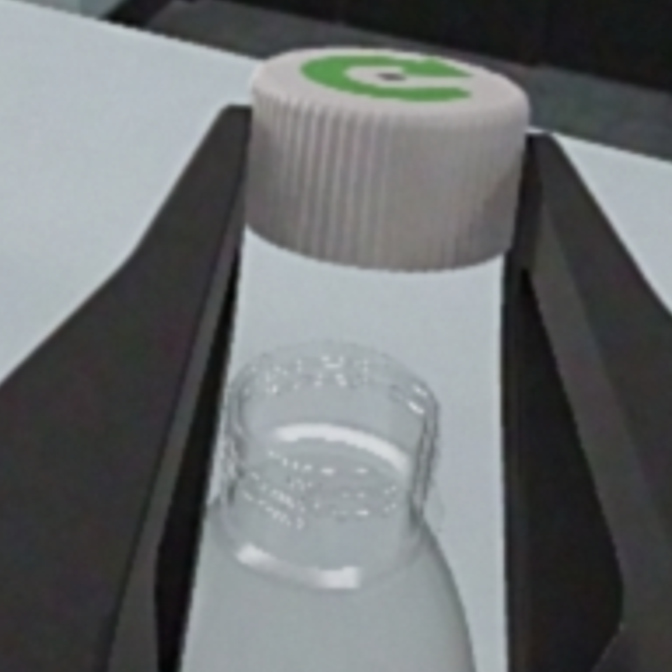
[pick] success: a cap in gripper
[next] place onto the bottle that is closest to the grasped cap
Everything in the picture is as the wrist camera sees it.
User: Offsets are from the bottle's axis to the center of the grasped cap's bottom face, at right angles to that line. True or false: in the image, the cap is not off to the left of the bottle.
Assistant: True
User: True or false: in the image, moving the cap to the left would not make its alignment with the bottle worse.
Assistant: True
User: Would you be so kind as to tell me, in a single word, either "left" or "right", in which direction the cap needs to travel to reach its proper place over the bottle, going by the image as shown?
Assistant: left
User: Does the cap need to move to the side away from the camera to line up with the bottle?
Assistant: Yes
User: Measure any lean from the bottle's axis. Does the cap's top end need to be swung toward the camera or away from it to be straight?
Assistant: The top end needs to be swung toward the camera.
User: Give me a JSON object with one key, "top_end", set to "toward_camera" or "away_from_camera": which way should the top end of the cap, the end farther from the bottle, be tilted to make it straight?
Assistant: {"top_end": "toward_camera"}
